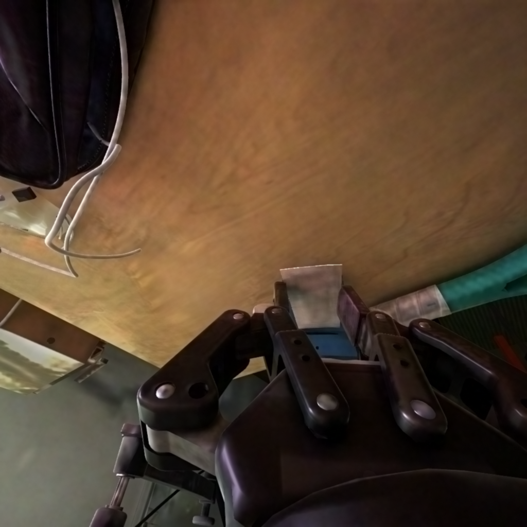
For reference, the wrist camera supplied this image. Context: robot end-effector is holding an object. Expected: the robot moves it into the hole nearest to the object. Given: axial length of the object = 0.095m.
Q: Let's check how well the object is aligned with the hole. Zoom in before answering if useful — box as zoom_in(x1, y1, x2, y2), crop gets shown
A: zoom_in(220, 170, 400, 350)
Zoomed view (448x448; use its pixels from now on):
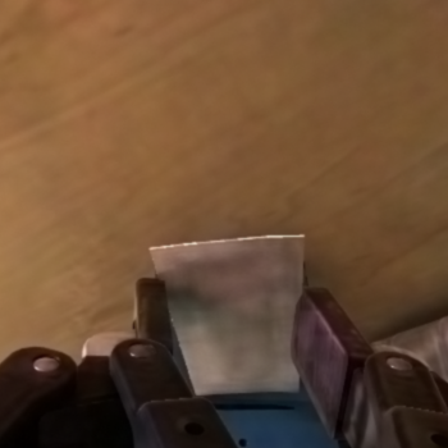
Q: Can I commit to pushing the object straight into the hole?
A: No. Tilt the object's back end 4.6° right and 13.8° to the far side, pivoting on its leading end. Move the object 2 mm left and 3 mm to the near side. Then slide it straight in.
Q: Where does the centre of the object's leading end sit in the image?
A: (246, 392)
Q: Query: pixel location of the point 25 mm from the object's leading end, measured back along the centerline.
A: (242, 364)
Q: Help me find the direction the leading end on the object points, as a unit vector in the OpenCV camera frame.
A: [0.23, 0.57, 0.79]
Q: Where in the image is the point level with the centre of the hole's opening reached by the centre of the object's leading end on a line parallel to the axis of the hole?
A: (245, 399)
